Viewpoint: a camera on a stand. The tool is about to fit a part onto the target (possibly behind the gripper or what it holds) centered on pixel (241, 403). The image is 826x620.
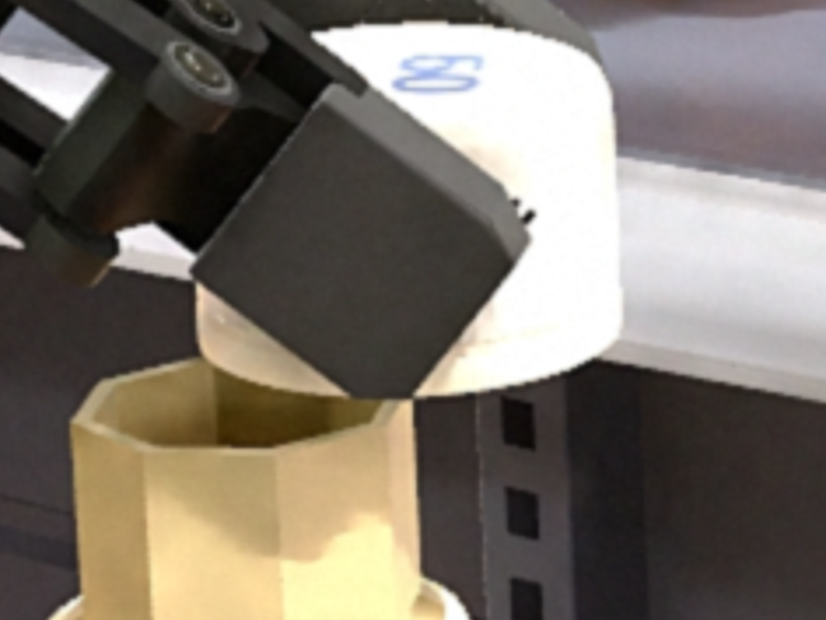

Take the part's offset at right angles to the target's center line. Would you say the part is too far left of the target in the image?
No

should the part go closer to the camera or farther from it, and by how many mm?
farther from the camera, 2 mm
